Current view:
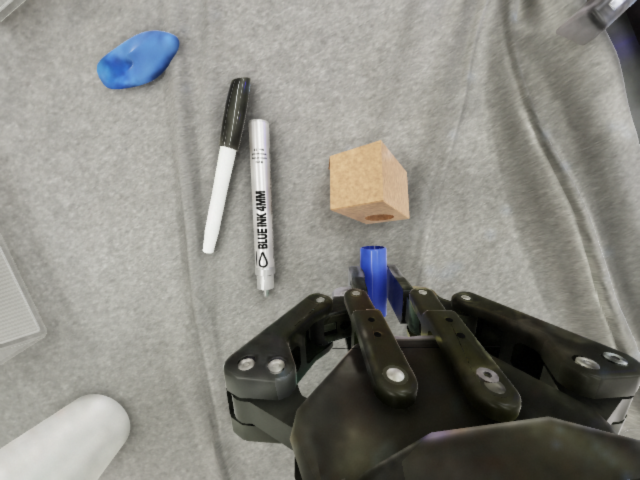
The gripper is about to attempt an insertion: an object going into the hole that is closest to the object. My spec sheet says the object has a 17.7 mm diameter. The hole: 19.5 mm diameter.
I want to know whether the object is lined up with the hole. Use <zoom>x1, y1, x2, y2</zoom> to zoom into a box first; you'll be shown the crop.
<zoom>300, 170, 450, 320</zoom>
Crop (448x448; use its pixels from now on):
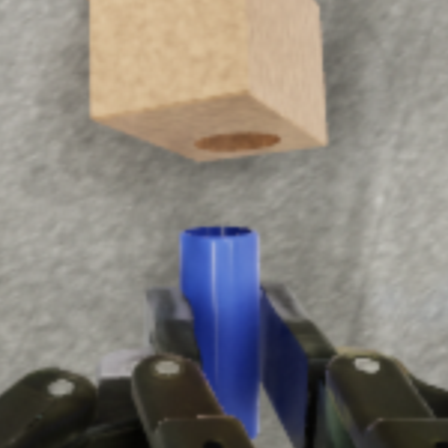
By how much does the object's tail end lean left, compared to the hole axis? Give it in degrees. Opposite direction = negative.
1
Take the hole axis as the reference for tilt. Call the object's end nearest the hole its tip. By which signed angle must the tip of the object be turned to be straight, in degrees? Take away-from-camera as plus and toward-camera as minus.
+14°
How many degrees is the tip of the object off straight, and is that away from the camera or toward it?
14°, toward the camera
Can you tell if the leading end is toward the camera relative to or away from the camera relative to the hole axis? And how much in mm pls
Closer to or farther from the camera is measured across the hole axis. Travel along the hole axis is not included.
Unclear from this view: probably between 10.0 mm toward and 4.0 mm away. A closer look or another angle would help.
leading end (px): [218, 231]
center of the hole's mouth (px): [236, 142]
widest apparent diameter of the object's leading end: 79 px
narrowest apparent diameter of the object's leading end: 11 px
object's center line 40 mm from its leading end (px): [221, 404]
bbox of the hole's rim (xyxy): [193, 132, 280, 151]
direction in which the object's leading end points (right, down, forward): [-0.04, -0.99, -0.11]
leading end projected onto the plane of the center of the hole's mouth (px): [214, 141]
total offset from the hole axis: 5.4 mm
